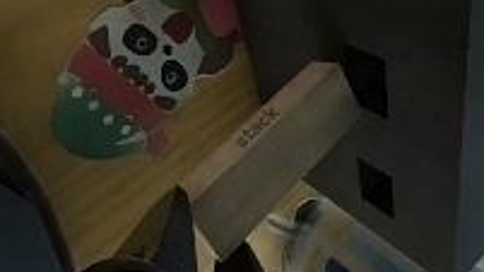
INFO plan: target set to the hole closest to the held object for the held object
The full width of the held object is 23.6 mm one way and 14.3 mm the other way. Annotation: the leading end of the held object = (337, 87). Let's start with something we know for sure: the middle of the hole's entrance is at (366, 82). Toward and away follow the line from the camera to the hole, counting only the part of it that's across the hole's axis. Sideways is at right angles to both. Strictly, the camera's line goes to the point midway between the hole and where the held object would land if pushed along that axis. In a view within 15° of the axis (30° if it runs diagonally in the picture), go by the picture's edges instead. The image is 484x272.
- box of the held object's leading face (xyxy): [311, 61, 363, 114]
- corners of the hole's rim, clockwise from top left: (343, 43), (385, 59), (388, 120), (350, 101)
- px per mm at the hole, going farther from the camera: 1.6
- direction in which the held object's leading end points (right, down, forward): [0.70, -0.59, 0.40]
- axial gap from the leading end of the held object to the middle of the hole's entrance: 6.9 mm
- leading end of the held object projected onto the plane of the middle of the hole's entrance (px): (349, 78)

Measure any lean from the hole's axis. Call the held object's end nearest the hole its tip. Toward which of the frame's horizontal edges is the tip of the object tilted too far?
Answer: Toward the top edge

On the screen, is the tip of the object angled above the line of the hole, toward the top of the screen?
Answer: Yes

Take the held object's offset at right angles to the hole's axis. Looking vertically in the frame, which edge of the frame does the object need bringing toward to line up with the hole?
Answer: The bottom edge

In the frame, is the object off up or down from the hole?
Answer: up

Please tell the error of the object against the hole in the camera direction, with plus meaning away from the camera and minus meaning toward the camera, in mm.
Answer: +6.8 mm

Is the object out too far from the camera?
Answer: Yes

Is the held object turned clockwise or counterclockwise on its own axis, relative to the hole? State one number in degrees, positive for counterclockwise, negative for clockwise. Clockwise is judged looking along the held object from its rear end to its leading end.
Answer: 16.9

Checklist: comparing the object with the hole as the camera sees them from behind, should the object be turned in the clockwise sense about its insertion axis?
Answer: Yes

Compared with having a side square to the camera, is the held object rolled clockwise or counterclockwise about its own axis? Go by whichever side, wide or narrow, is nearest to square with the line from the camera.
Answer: clockwise
